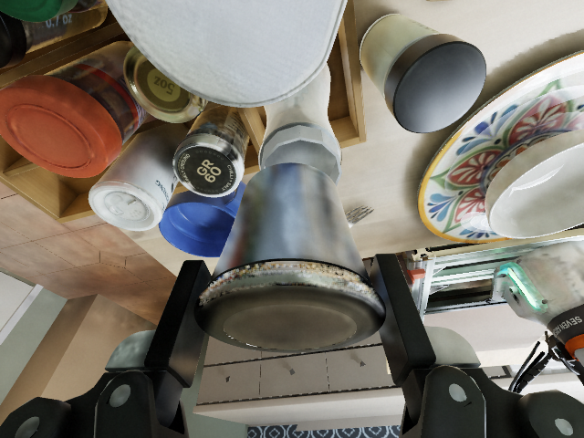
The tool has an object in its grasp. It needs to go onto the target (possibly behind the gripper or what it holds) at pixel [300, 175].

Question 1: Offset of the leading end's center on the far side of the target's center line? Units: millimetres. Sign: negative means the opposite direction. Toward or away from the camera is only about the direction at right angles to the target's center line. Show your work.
Leading end at x=291, y=201, target at x=300, y=175
Gap along the axis ≈ 15.1 mm
Pushed straight on, it lands at x=290, y=183
Its miss has a component of 7.5 px further from the camera
Scale that way ≈ 1.48 px/mm
Offset = 7.5 / 1.48 = 5.1 mm
=> 5.1

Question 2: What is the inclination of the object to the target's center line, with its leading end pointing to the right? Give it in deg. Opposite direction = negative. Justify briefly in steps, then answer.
Leading end at x=291, y=201
50 mm back along its center line: x=290, y=294
If it were straight, that would be at x=292, y=292
The difference has a component of 2.6 px to the left
At about 2.68 px/mm, that's 2.6 / 2.68 = 1.0 mm
Its tail end leans asin(1.0 / 50) = 1° that way, so its leading end points to the right
=> 1
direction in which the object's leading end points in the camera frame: [0.00, -0.74, 0.67]
